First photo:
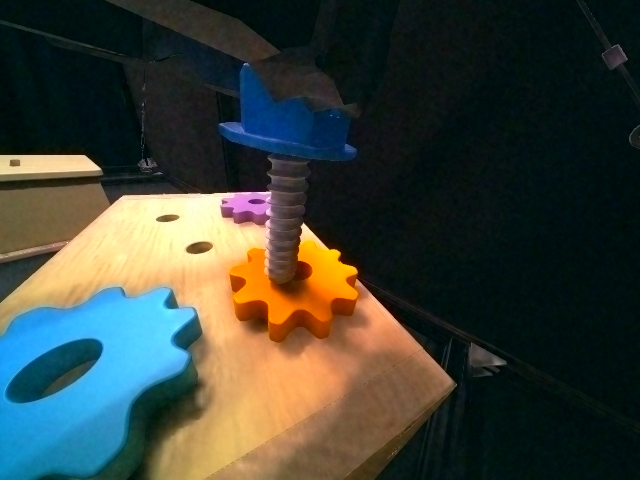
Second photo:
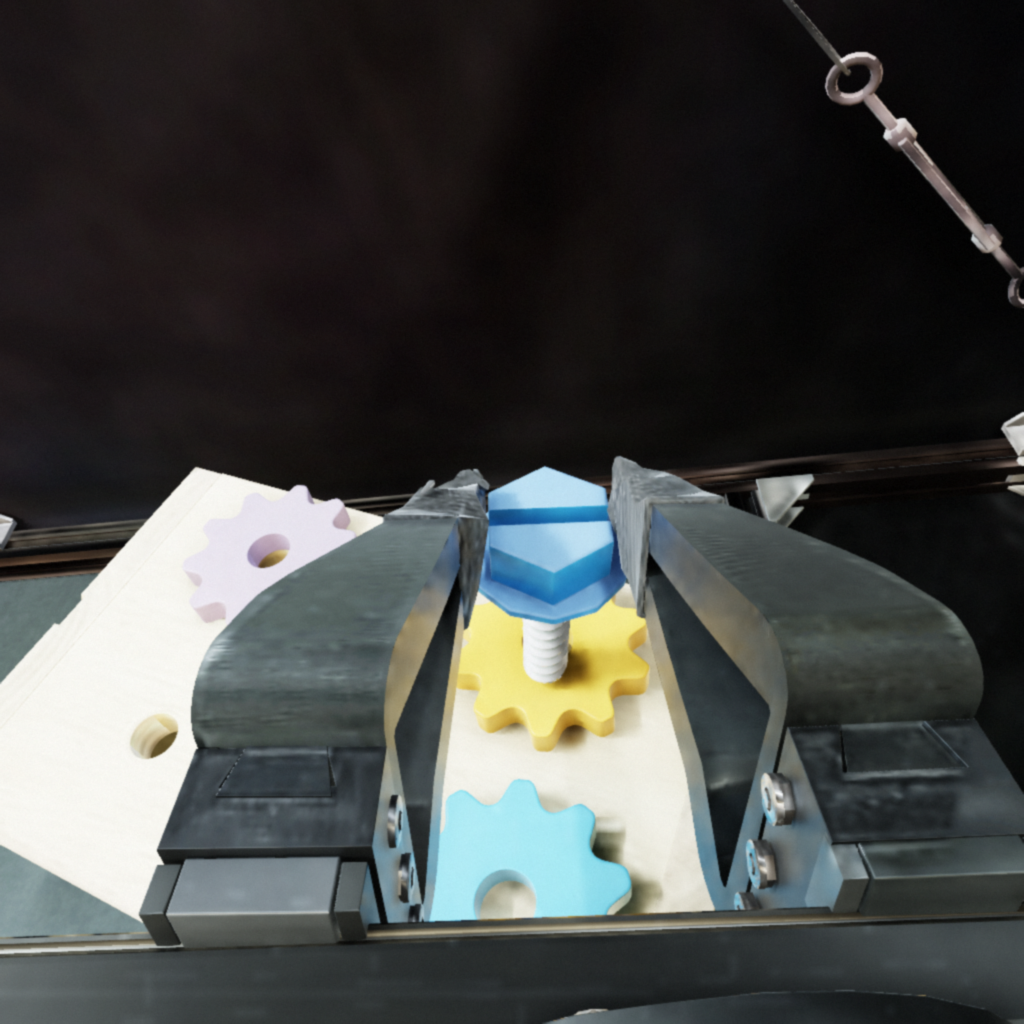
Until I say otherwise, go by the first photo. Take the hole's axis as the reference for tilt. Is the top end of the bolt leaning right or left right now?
Right
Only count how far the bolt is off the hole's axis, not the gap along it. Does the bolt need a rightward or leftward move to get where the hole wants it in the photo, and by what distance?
Rightward, 6.2 mm
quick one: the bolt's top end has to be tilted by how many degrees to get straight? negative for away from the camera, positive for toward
-4°
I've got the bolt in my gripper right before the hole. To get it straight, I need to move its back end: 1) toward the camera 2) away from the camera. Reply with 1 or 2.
2
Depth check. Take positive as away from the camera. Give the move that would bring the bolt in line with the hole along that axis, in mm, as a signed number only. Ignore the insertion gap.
+5.0
